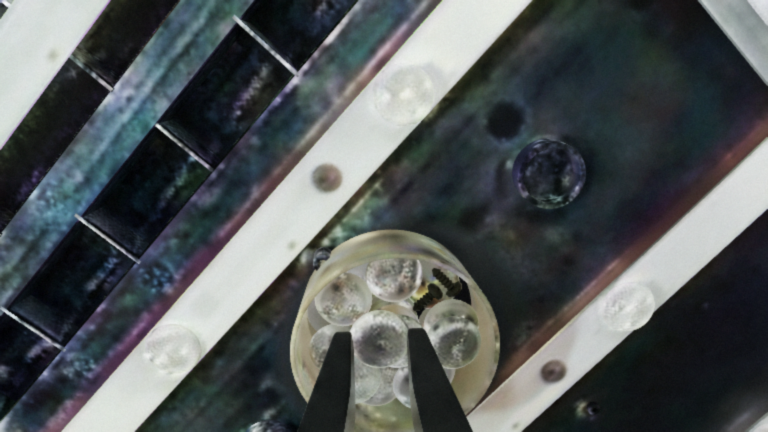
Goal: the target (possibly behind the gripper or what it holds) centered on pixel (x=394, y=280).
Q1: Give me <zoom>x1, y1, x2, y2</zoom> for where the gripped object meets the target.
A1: <zoom>290, 230, 450, 390</zoom>
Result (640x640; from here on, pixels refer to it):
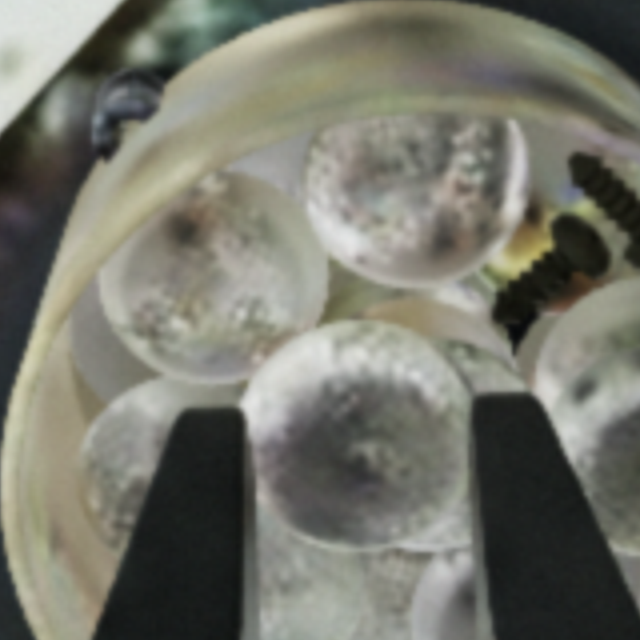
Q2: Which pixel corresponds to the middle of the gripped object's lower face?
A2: (359, 429)
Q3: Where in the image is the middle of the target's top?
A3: (419, 202)
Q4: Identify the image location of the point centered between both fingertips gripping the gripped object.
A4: (346, 431)
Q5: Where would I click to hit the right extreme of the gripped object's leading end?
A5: (483, 413)
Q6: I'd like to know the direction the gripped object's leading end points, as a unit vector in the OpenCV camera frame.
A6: [-0.04, -0.28, 0.96]
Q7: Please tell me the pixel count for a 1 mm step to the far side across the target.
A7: 13.8
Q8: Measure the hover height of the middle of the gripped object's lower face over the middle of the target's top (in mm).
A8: 11.0
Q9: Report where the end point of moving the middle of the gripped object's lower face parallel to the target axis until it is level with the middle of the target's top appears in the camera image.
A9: (352, 347)
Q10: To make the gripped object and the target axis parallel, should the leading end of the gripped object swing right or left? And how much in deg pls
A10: 0 degrees
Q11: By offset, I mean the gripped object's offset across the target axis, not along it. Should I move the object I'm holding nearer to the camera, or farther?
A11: I should move it nearer.
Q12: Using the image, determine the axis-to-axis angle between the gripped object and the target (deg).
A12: 1
